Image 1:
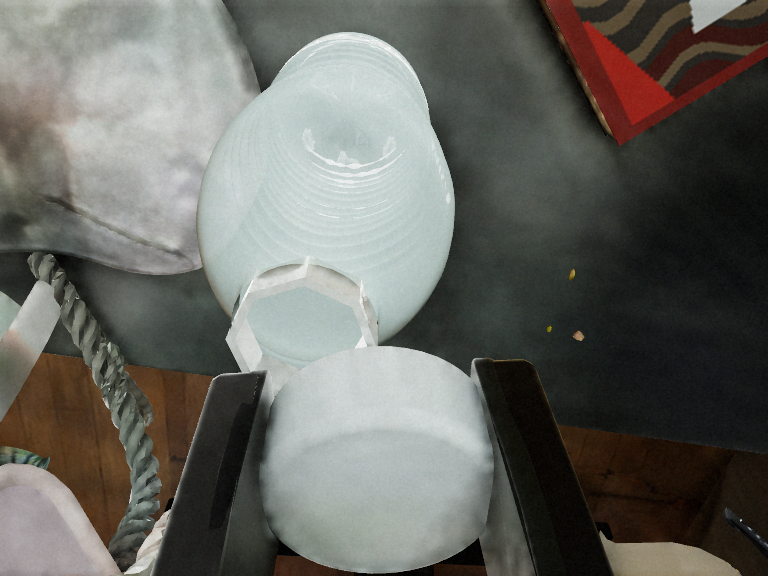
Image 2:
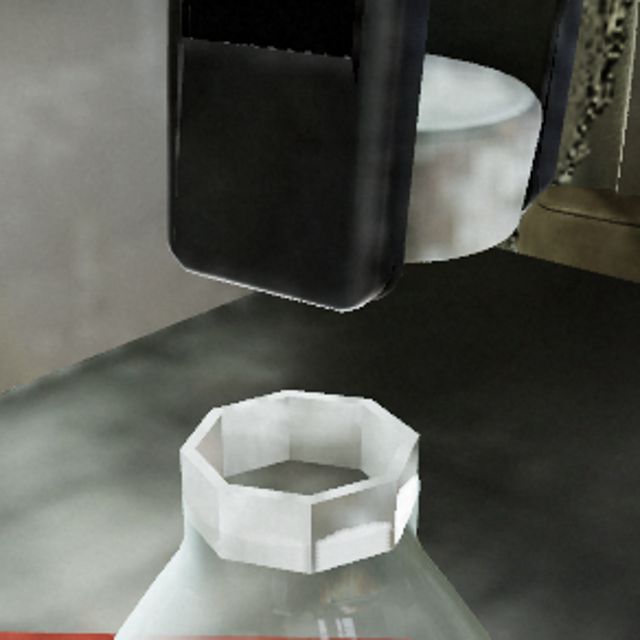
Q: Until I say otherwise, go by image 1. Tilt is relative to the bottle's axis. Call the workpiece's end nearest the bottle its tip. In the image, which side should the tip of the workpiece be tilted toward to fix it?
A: Right

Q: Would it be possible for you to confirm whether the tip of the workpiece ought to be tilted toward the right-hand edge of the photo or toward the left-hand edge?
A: It ought to be tilted toward the right-hand edge.

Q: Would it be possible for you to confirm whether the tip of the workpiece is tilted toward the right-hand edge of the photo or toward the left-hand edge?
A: It is tilted toward the left-hand edge.

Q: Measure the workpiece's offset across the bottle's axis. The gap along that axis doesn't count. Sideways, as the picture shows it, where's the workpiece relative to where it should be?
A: Too far right

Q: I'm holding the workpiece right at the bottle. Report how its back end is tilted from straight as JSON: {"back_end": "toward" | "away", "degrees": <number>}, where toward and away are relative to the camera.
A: {"back_end": "away", "degrees": 6}

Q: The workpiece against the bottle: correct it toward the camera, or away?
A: away
